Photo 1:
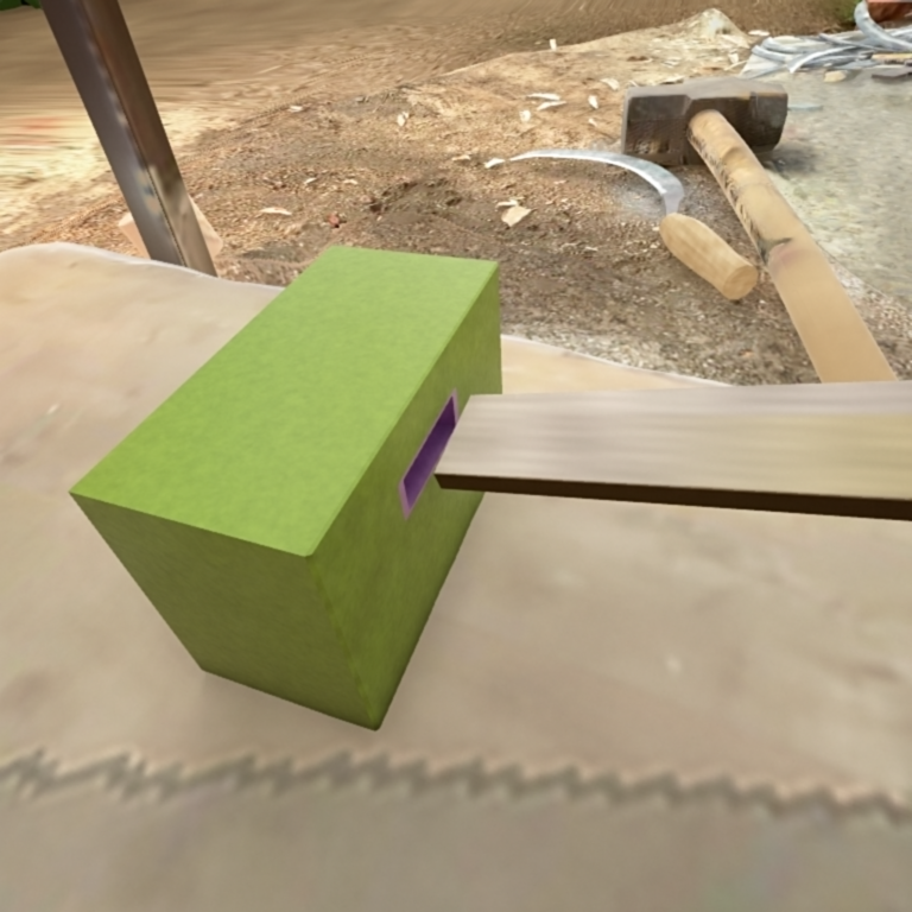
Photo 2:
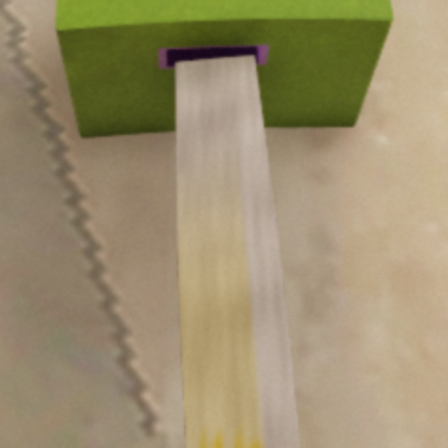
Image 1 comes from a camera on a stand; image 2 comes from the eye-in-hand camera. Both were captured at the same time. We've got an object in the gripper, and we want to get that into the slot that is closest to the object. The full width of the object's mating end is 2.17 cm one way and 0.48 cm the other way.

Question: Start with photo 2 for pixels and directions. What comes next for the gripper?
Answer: Tilt the object's tail end 14° away from the camera, pivoting on its leading end. Turn it 5° clockwise, as seen from its tail end. Move the object 4.0 mm away from the camera. Then guide it straight in.
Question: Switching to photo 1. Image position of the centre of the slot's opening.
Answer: (431, 450)
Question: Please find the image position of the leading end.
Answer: (456, 440)
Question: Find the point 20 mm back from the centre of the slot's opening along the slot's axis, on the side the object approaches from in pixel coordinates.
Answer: (529, 470)
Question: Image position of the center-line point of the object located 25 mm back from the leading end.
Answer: (583, 442)
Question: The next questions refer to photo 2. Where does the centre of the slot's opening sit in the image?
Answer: (213, 56)
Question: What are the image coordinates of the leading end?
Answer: (215, 64)
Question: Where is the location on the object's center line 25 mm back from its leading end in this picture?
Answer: (219, 129)
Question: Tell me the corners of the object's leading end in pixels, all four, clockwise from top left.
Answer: (175, 61), (254, 54), (255, 67), (176, 74)
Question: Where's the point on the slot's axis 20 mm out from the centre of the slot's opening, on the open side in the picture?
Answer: (217, 116)
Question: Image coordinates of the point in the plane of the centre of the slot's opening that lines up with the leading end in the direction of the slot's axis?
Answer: (214, 48)
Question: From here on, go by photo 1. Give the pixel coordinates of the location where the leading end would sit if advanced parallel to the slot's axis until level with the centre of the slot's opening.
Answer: (430, 435)
